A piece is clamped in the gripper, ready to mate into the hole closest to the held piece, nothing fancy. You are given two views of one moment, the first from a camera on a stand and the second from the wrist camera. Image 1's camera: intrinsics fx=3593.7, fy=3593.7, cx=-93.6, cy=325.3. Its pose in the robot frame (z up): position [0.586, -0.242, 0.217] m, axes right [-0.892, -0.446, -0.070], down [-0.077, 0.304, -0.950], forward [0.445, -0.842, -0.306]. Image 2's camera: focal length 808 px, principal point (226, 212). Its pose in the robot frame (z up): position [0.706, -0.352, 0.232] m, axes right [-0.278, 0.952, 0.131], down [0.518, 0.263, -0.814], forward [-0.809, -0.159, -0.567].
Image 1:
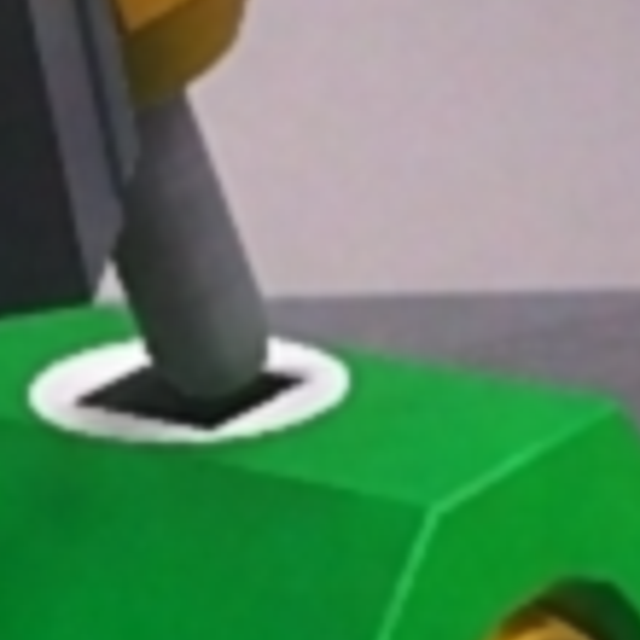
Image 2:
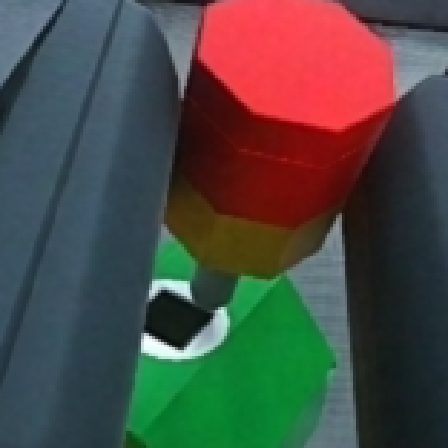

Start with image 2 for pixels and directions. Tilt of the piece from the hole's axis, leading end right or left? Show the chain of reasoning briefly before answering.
Leading end at (208, 299)
30 mm back along its center line: (276, 114)
If it were straight, that would be at (246, 55)
The difference has a component of 34.7 px right
At about 11.2 px/mm, that's 34.7 / 11.2 = 3.1 mm
Its back end leans asin(3.1 / 30) = 6° that way, so its leading end points left
Answer: Left
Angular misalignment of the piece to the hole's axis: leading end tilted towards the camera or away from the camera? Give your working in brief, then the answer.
If it were straight, the piece would be seen about 49° from end-on
It's seen about 34° from end-on
Its back end leans 49 - 34 = 15° towards the camera, so its leading end points away from the camera
Answer: Away
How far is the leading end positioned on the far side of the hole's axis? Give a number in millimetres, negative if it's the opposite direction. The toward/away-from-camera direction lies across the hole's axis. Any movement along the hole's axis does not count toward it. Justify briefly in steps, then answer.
Image 2: leading end at (208, 299), hole at (171, 317)
Image 1: leading end at (225, 381), hole at (188, 386)
Let g be the gap along the axis, d the offset away from image 2's camera, and s the offset to the right in image 2
s ≈ 3.8 mm
In image 2 it looks 2.5 mm out along the axis: 0.74 g + 0.67 d - 0.02 s = 2.5
In image 1 it looks 1.4 mm across the axis (right is positive): 0.98 d - 0.18 s = 1.4
Solving: g = 1.6 mm, d = 2.1 mm
Answer: 2.1
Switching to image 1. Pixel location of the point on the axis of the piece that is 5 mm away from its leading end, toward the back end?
(183, 269)
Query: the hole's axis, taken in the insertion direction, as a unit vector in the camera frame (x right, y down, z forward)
[0.07, 0.95, 0.31]
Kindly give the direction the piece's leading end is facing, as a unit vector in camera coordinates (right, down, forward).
[0.36, 0.88, 0.32]
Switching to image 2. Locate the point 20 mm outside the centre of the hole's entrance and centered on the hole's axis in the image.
(190, 167)
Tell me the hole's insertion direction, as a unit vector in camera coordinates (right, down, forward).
[-0.13, 0.81, 0.57]
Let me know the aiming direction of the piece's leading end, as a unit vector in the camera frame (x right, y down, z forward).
[-0.21, 0.61, 0.76]
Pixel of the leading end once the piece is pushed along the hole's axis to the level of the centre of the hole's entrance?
(206, 309)
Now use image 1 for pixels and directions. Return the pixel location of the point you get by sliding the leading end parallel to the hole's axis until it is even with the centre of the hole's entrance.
(227, 418)
